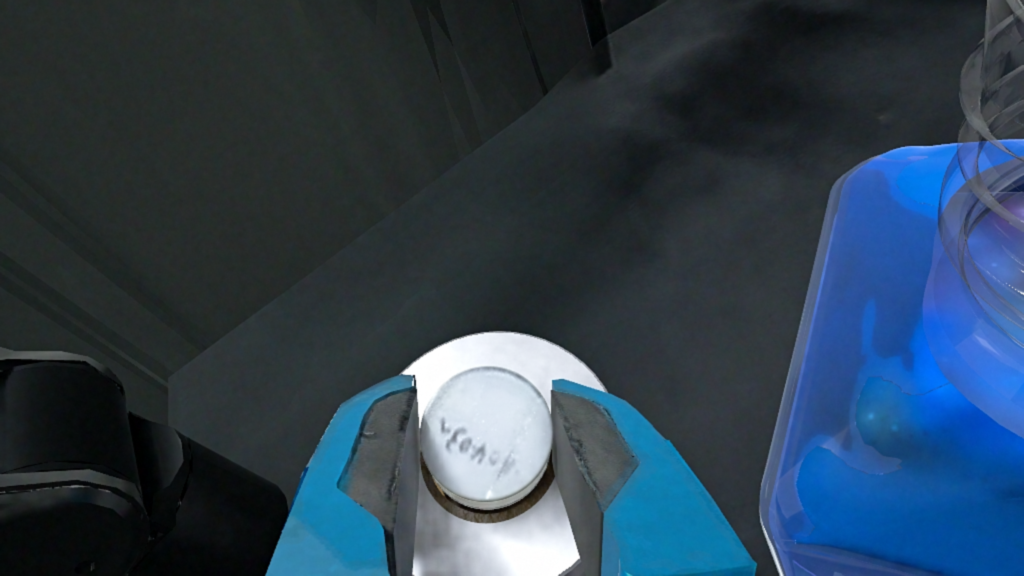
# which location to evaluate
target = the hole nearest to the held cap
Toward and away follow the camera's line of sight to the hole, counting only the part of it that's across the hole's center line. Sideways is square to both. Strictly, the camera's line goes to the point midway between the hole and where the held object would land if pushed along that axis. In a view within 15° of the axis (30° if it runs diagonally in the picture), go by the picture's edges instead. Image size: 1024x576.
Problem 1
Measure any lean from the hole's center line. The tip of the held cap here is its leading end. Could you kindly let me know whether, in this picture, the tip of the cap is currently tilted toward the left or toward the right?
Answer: The tip is tilted toward the left.
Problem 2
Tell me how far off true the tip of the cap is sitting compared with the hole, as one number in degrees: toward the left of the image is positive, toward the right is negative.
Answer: 2.1°
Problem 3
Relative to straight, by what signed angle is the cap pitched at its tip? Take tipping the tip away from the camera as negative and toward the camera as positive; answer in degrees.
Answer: -12.2°
